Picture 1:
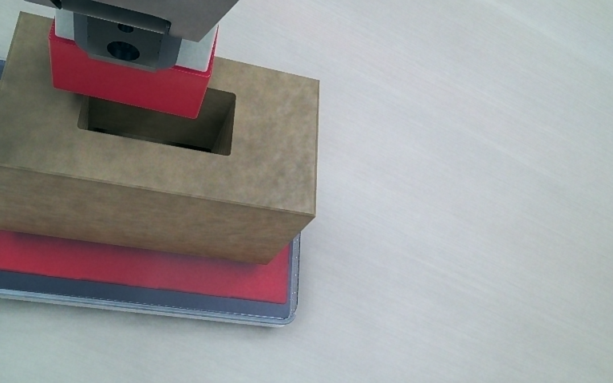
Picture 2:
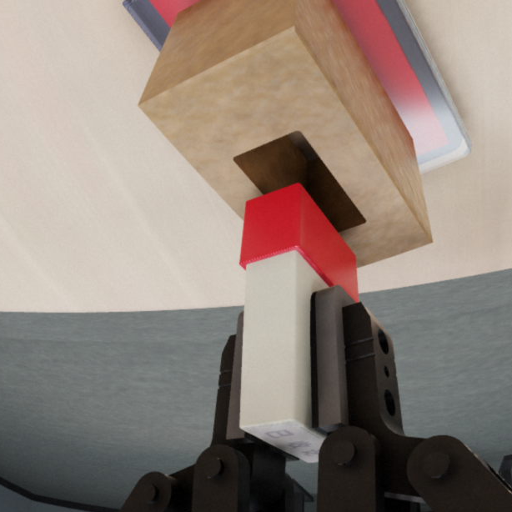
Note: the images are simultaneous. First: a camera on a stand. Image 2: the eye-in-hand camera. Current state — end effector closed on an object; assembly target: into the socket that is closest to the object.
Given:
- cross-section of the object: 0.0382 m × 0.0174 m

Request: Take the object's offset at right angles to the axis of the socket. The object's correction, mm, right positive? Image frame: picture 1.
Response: 9 mm
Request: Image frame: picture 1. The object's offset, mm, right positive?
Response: -9 mm
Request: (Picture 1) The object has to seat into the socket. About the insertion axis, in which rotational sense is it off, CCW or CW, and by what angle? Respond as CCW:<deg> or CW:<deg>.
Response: CW:2
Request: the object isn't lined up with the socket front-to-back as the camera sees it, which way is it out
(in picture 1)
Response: back, away from the camera
